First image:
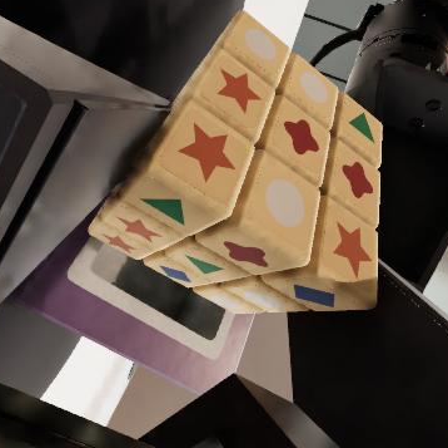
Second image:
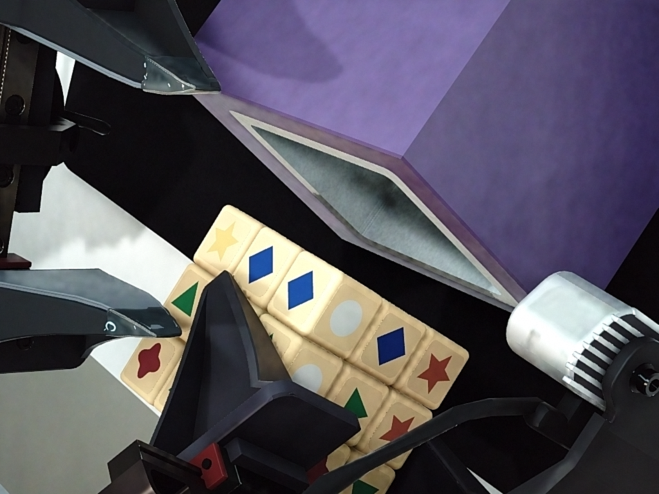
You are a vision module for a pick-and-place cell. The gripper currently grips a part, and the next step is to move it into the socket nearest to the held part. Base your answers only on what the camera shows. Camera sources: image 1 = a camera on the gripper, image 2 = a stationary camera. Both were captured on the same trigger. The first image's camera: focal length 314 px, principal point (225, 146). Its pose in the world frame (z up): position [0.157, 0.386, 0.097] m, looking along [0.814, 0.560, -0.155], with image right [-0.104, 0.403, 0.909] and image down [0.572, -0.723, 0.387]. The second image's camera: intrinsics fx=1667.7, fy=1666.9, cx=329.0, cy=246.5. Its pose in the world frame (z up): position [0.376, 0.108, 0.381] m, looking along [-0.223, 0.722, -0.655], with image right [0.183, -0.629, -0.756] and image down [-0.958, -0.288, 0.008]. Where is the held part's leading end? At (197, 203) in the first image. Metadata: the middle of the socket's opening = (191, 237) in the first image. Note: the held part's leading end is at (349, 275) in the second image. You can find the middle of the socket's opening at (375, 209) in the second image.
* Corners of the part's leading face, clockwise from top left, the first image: (167, 110), (272, 183), (233, 314), (85, 233)
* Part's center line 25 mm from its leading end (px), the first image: (231, 181)
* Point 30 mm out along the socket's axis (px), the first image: (234, 233)
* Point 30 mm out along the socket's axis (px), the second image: (312, 300)
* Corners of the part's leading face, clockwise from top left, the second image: (225, 200), (342, 270), (474, 352), (354, 280)
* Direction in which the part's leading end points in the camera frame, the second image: [0.52, -0.85, 0.01]
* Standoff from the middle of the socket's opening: 16.8 mm
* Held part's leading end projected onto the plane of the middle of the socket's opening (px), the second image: (382, 226)
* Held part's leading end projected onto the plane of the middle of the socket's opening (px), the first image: (177, 208)

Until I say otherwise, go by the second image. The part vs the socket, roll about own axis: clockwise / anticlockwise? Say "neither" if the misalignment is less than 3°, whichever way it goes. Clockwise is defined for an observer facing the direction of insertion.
neither

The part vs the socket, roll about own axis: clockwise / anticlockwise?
Anticlockwise

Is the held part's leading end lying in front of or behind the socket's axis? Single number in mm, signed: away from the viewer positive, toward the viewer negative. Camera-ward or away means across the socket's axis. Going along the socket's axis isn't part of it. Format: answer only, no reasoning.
12.9

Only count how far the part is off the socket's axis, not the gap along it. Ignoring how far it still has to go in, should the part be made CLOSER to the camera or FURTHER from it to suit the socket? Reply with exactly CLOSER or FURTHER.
CLOSER

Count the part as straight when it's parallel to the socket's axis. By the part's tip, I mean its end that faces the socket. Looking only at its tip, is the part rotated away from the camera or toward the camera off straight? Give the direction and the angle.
Toward the camera, 9°

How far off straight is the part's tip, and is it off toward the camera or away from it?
9°, toward the camera

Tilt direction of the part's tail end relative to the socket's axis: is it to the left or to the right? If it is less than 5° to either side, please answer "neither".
neither

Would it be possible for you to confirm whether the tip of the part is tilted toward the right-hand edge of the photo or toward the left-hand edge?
It is tilted toward the left-hand edge.

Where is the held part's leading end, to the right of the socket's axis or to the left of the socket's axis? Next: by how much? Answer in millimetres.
4.3 mm right

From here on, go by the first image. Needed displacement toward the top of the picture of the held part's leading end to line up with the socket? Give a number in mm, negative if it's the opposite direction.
-12.7

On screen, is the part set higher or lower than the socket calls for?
higher
